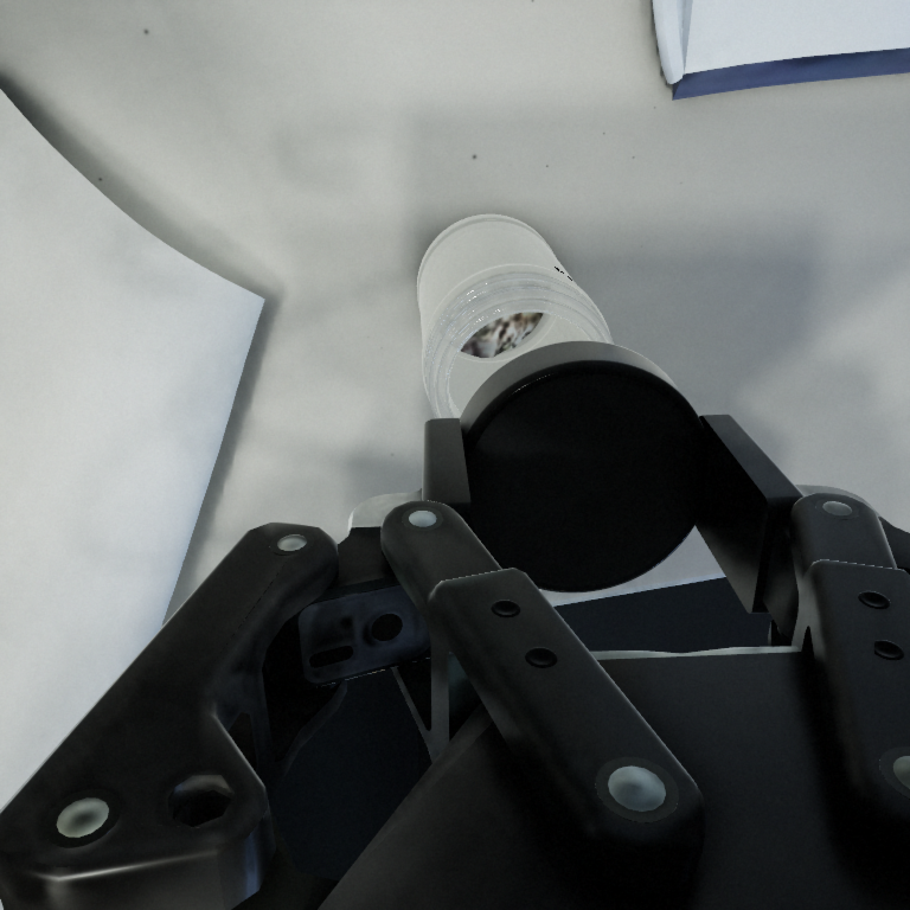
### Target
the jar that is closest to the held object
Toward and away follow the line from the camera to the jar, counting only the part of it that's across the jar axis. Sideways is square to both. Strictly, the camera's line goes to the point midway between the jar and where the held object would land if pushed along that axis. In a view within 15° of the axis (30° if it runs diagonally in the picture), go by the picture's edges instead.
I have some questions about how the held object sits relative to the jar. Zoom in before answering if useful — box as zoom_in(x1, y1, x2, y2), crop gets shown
zoom_in(310, 100, 790, 580)
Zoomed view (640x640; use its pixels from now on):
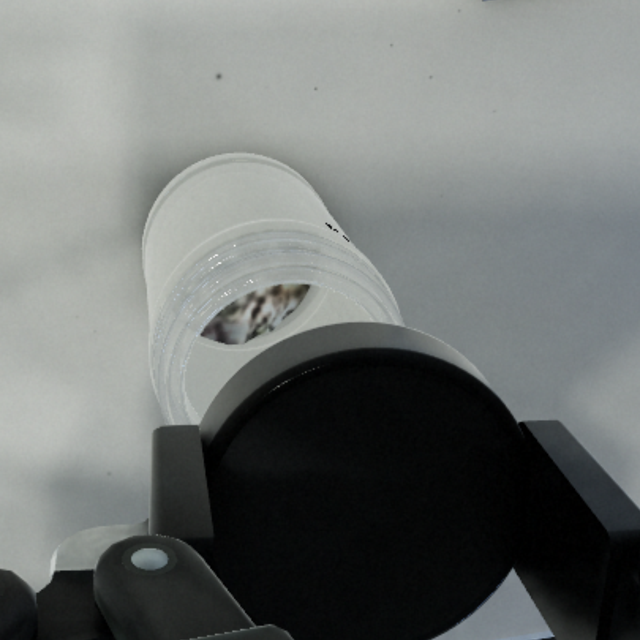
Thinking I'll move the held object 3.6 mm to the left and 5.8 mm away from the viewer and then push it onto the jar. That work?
Not yet. That move goes the wrong way. Move the held object 3.6 mm to the left and 5.8 mm toward the viewer. Then slide it straight on.
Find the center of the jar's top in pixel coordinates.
[289, 387]
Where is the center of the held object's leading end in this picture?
[349, 477]
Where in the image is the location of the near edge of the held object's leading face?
[292, 334]
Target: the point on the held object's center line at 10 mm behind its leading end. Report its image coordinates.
[361, 506]
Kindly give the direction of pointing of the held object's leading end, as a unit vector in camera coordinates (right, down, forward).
[-0.05, -0.42, 0.91]
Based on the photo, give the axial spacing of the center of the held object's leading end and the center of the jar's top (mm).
28.5
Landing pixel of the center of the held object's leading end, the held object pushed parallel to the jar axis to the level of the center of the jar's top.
[319, 408]
